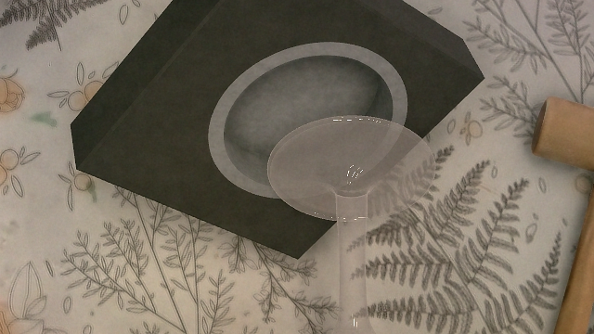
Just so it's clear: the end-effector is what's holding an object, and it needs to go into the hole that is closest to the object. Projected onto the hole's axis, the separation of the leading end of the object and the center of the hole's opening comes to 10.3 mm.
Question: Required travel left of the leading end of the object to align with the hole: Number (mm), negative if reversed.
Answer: +9
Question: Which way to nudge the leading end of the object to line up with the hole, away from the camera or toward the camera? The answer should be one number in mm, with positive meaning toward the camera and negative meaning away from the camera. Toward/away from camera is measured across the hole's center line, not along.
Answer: +21
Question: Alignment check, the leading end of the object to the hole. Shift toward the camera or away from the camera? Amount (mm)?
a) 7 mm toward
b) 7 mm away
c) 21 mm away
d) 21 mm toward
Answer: d
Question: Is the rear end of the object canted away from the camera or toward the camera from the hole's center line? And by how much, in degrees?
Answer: away, 4 deg
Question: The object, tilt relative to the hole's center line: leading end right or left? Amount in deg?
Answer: right, 16 deg
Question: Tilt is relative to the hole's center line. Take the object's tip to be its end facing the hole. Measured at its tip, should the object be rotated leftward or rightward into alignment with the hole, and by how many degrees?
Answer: Leftward, 16°
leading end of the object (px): (351, 168)
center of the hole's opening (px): (309, 125)
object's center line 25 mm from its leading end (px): (351, 219)
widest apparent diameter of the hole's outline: 174 px
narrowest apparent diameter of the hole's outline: 126 px
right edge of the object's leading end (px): (434, 156)
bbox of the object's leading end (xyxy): [267, 113, 435, 217]
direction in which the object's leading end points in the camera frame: [0.02, -0.78, 0.62]
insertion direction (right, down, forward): [-0.23, -0.67, 0.70]
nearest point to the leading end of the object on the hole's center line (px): (315, 142)
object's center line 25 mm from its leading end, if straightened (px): (368, 212)
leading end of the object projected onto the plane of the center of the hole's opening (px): (344, 151)
